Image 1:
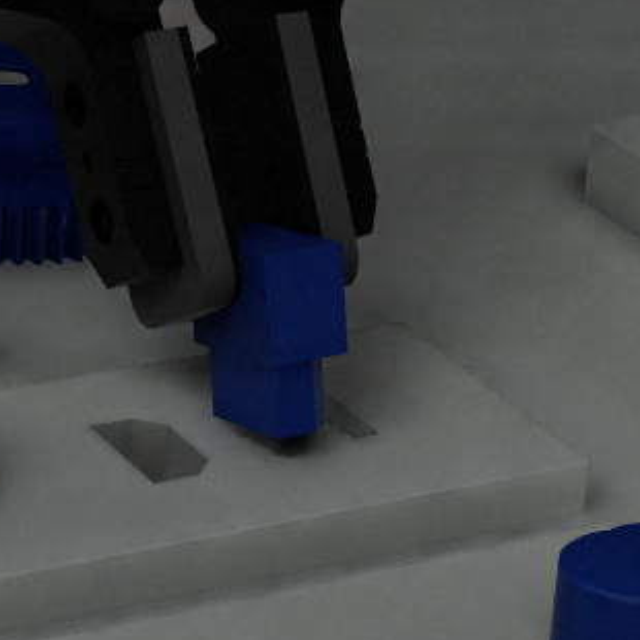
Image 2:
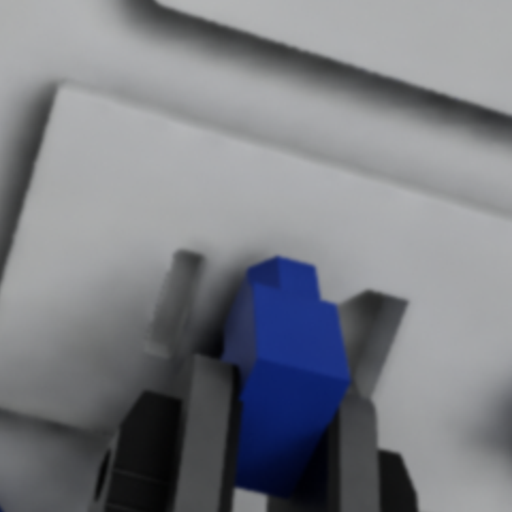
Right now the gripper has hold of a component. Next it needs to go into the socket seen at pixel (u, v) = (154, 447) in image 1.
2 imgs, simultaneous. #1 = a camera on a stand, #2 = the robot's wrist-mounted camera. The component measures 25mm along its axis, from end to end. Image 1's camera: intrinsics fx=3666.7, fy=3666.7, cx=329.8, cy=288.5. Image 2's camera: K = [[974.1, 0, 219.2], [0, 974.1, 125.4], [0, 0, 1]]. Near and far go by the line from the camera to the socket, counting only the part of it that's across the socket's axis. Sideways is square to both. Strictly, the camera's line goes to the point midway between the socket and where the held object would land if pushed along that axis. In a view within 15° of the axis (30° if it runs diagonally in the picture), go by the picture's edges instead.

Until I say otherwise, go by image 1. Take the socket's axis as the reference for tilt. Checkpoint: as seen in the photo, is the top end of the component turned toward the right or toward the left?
left
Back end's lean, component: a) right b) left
b
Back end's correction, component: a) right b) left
a
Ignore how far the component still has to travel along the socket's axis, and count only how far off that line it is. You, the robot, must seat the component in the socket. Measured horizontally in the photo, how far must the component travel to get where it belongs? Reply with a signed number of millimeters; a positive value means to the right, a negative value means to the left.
-15.9 mm
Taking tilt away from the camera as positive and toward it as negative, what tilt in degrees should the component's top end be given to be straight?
-11°
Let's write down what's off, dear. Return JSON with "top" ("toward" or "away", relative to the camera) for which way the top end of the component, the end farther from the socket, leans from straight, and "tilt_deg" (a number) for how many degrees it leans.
{"top": "away", "tilt_deg": 11}
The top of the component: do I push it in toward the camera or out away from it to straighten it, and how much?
In toward the camera, 11 degrees
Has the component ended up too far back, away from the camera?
Yes
